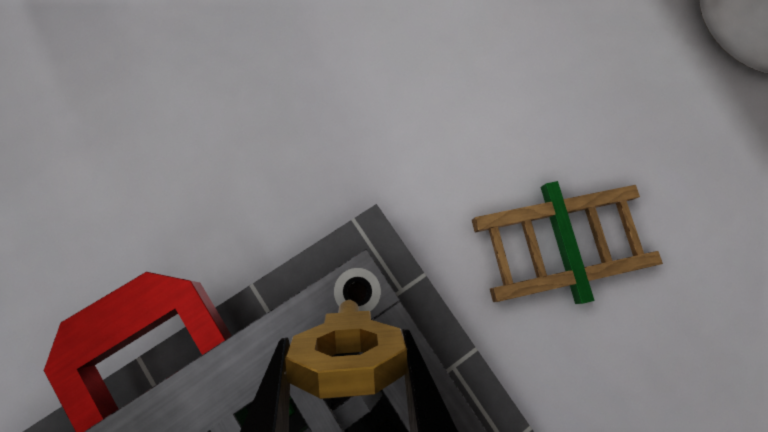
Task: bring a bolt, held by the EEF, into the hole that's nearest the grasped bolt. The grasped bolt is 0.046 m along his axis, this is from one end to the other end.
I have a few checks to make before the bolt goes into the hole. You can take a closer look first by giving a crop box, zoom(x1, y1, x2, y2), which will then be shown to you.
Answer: zoom(290, 240, 410, 360)
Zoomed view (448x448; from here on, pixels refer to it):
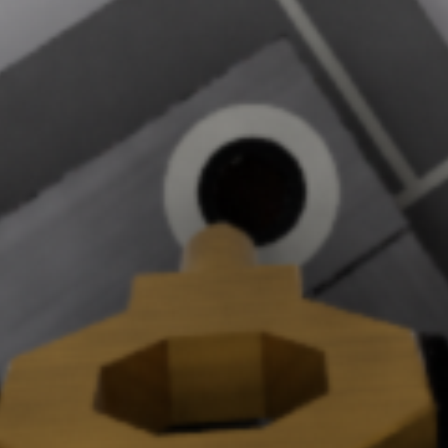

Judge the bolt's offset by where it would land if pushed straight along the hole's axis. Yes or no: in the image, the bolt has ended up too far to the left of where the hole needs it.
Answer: Yes

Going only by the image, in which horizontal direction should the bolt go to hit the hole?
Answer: Rightward

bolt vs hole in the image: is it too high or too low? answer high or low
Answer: low

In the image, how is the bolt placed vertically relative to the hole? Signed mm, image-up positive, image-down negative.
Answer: -4.5 mm

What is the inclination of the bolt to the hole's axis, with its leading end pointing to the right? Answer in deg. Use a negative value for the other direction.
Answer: 1

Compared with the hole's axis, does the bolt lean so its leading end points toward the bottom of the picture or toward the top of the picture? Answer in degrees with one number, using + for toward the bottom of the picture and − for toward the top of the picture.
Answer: -20
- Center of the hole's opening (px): (251, 192)
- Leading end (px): (220, 244)
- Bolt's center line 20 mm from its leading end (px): (217, 344)
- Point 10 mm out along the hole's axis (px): (255, 186)
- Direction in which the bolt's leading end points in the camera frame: [-0.07, -0.14, 0.99]
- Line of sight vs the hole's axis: 3 deg
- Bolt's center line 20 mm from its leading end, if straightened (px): (222, 239)
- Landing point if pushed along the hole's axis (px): (219, 246)
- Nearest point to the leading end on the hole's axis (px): (254, 187)
